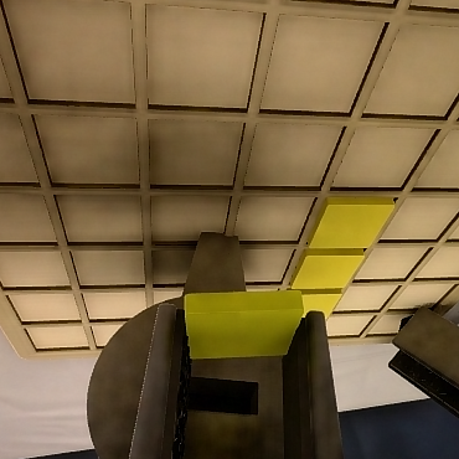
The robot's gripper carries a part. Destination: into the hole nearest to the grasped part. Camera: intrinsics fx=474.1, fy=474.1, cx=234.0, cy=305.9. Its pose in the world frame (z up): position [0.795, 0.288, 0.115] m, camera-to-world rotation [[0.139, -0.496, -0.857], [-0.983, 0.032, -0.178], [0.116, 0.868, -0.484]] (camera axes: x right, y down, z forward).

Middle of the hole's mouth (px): (208, 394)
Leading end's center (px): (238, 348)
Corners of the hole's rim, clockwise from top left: (159, 373), (258, 382), (258, 415), (155, 406)
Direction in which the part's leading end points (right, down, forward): [-0.05, 0.47, 0.88]
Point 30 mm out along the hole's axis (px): (219, 353)
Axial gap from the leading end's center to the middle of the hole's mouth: 0.0278 m
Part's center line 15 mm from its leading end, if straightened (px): (247, 320)
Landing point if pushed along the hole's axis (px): (224, 386)
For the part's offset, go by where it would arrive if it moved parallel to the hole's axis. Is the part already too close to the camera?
No
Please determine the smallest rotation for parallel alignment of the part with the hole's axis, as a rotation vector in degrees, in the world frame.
[0, 1, -6]
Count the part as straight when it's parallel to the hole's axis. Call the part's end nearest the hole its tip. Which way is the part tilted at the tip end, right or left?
Right
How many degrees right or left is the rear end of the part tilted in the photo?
5° left.
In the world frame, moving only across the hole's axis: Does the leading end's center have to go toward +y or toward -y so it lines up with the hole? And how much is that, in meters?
0.0052 m +y
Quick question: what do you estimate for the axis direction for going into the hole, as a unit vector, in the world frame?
[-1.00, 0.00, 0.00]
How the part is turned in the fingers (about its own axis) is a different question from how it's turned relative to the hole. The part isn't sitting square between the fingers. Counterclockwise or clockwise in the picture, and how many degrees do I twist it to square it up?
Clockwise, 6°
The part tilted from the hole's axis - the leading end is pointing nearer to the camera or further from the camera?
Further
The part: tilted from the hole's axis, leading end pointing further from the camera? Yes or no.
Yes
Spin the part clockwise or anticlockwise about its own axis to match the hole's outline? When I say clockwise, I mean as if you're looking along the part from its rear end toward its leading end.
Clockwise
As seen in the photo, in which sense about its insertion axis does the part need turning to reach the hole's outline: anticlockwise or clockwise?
clockwise
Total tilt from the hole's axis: 6°
